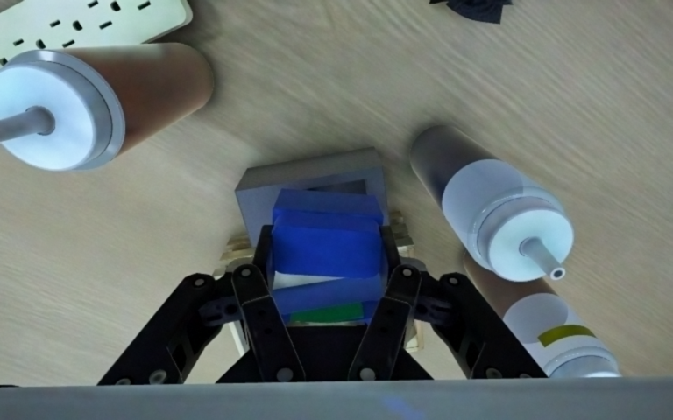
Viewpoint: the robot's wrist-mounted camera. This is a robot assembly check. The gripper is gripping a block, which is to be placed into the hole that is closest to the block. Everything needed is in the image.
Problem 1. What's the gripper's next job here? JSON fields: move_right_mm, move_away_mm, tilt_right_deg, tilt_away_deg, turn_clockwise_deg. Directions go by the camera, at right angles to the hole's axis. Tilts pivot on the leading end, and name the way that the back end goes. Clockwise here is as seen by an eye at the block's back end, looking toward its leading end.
{"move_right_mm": 0.2, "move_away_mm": 5.2, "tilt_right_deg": 1, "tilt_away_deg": 5, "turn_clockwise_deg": -15}
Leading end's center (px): (326, 213)
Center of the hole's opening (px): (327, 205)
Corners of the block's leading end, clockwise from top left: (280, 188), (376, 195), (370, 237), (279, 231)
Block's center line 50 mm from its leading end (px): (326, 246)
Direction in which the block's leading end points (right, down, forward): [-0.02, -0.35, 0.94]
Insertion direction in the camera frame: [-0.03, -0.43, 0.90]
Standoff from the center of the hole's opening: 24.3 mm
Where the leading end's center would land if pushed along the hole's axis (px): (326, 199)
